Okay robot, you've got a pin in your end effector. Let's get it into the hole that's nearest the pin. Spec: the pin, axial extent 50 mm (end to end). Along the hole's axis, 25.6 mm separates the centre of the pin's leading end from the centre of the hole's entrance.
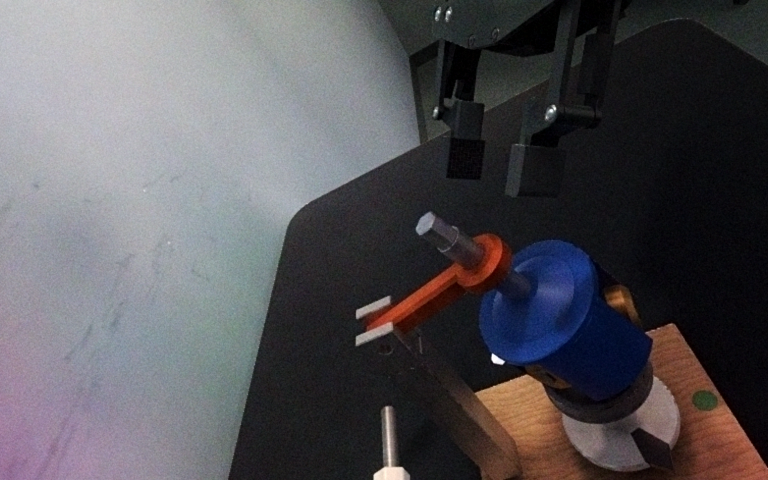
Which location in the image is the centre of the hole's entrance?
(384, 349)
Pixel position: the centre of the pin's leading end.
(388, 408)
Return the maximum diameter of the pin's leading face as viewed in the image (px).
14 px
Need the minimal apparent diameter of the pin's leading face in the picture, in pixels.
7 px
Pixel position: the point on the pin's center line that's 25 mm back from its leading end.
(391, 465)
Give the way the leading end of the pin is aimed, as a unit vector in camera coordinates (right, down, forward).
[-0.04, -0.64, 0.76]
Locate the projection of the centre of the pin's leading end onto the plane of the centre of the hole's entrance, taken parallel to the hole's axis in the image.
(386, 359)
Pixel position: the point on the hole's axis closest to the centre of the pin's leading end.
(386, 398)
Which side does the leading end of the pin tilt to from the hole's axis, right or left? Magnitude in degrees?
left, 0.7°
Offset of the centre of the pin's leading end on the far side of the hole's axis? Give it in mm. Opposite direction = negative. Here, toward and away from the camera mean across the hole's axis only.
7.5
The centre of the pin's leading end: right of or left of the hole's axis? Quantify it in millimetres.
right, 0.4 mm
